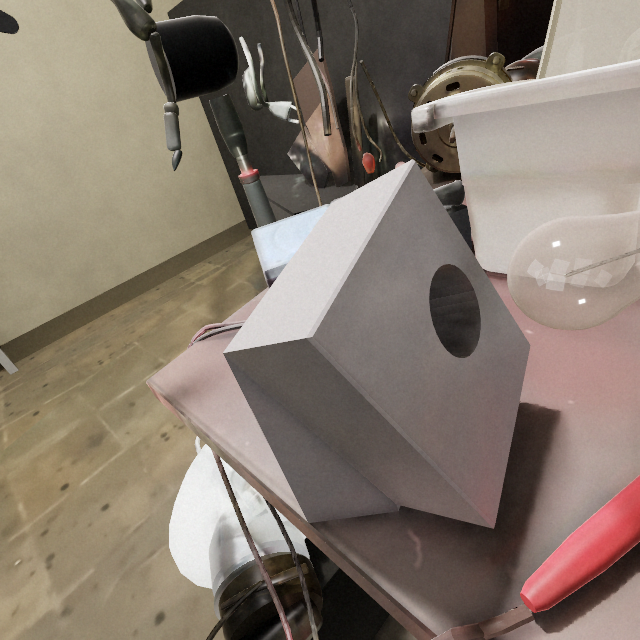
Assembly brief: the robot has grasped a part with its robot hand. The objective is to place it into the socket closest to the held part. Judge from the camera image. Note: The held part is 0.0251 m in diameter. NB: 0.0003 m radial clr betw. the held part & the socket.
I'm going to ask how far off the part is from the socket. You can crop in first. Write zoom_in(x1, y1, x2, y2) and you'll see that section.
zoom_in(270, 120, 640, 490)
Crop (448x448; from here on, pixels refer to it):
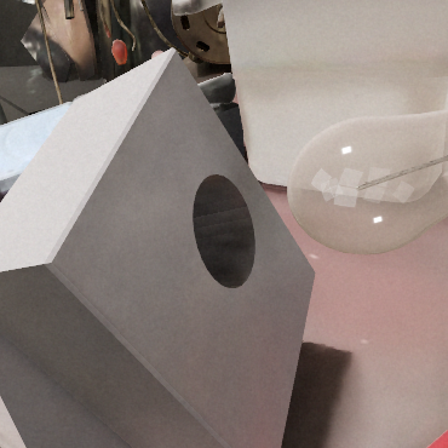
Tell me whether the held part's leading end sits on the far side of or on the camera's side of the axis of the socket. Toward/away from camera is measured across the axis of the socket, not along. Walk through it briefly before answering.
Leading end at [296, 208], socket at [226, 230]
Gap along the axis ≈ 15.0 mm
Pushed straight in, it lands at [228, 221]
Its miss has a component of 4.2 px away from the camera
Scale that way ≈ 2.26 px/mm
Offset = 4.2 / 2.26 = 1.9 mm
Answer: far side
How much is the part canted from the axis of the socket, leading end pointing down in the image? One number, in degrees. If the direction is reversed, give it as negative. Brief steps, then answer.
Leading end at [296, 208]
20 mm back along its center line: [409, 170]
If it were straight, that would be at [414, 185]
The difference has a component of 15.4 px up in the image
At about 5.81 px/mm, that's 15.4 / 5.81 = 2.7 mm
Its back end leans asin(2.7 / 20) = 8° that way, so its leading end points down in the image
Answer: 8
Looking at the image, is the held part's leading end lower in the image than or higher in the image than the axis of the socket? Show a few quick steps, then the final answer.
Leading end at [296, 208], socket at [226, 230]
Gap along the axis ≈ 15.0 mm
Pushed straight in, it lands at [228, 221]
Its miss has a component of 8.3 px up in the image
Scale that way ≈ 4.44 px/mm
Offset = 8.3 / 4.44 = 1.9 mm
Answer: higher
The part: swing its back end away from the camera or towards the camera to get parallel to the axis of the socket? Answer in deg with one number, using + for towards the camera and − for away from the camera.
-2
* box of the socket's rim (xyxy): [193, 174, 255, 288]
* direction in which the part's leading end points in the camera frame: [-0.60, 0.27, 0.75]
